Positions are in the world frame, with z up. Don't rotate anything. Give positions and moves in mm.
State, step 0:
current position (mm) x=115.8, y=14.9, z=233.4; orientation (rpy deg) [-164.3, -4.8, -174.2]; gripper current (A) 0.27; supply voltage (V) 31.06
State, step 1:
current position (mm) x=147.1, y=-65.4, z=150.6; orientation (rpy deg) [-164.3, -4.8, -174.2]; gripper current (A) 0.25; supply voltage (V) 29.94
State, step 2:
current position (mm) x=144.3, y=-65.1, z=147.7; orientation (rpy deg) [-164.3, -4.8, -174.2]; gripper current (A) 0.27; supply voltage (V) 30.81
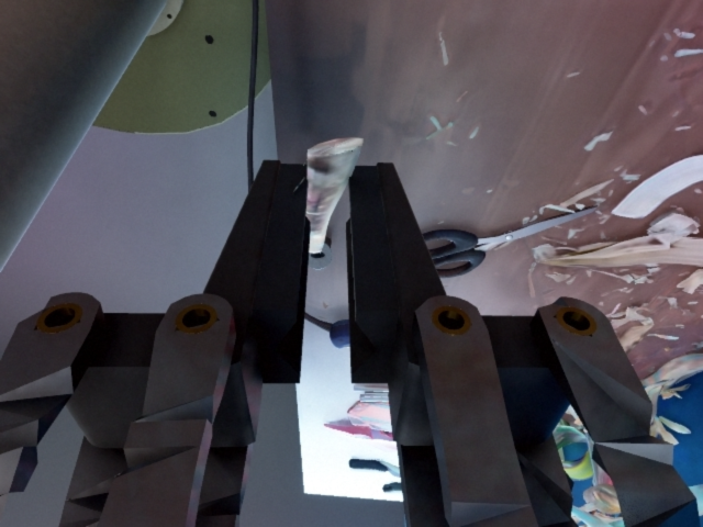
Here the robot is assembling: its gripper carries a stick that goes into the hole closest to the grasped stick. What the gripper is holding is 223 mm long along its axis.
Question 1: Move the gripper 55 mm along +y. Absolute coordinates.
x=144.3, y=-10.1, z=147.7
